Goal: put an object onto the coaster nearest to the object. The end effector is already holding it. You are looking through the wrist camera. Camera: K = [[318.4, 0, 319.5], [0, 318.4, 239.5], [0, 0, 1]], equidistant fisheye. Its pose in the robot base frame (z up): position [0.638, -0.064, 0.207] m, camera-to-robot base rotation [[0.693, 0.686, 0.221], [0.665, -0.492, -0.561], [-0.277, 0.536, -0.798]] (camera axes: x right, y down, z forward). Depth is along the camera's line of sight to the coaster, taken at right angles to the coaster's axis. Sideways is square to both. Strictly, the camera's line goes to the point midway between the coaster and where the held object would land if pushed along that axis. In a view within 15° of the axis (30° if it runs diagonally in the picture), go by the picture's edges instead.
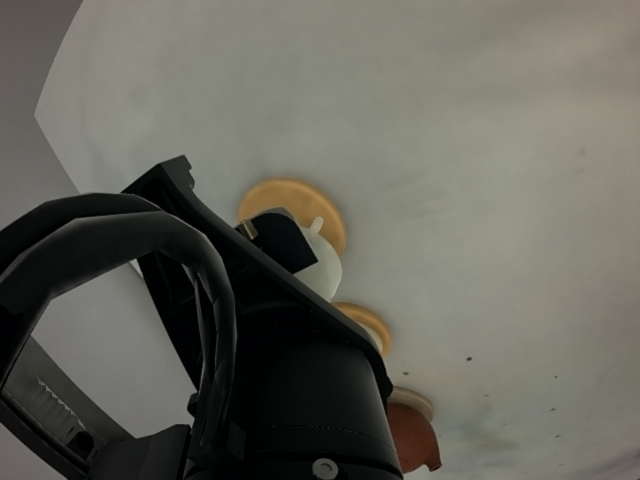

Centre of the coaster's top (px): (287, 234)
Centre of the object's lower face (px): (296, 264)
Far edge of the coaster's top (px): (267, 269)
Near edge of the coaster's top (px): (312, 191)
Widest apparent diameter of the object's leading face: 92 px
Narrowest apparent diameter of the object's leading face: 70 px
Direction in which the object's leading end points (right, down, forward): [0.28, -0.51, 0.82]
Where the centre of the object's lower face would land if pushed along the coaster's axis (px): (305, 248)
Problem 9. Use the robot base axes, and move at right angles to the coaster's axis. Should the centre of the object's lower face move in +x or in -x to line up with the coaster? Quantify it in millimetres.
14.3 mm -x
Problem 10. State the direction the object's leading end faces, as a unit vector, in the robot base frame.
[0.02, -0.03, -1.00]
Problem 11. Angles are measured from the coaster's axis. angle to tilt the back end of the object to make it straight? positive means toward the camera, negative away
-1.7°
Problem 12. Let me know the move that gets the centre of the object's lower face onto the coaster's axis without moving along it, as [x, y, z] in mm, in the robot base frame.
[-14.3, -2.6, 0.0]
